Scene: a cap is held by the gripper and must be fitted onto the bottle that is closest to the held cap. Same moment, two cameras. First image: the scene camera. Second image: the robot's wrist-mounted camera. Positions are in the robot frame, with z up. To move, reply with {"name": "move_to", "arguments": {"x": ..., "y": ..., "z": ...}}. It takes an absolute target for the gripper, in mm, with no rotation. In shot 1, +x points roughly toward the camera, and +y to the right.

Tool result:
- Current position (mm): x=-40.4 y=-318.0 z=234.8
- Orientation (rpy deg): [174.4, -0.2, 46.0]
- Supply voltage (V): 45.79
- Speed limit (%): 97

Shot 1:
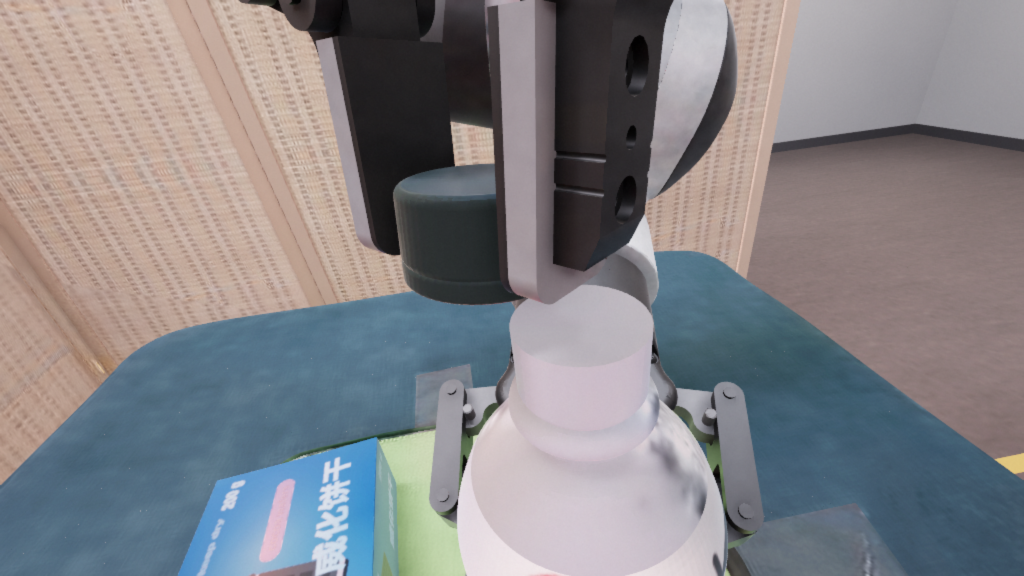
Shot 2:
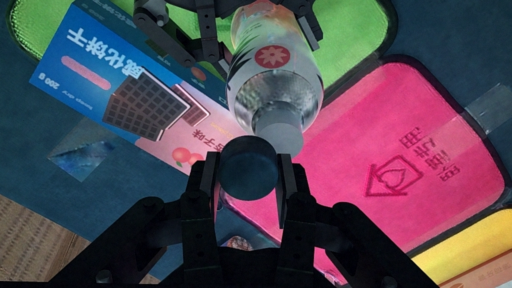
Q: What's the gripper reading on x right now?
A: -40.4
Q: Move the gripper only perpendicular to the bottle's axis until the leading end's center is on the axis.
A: {"name": "move_to", "arguments": {"x": -32.3, "y": -301.9, "z": 234.8}}
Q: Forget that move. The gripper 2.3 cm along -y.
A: {"name": "move_to", "arguments": {"x": -40.4, "y": -341.0, "z": 234.8}}
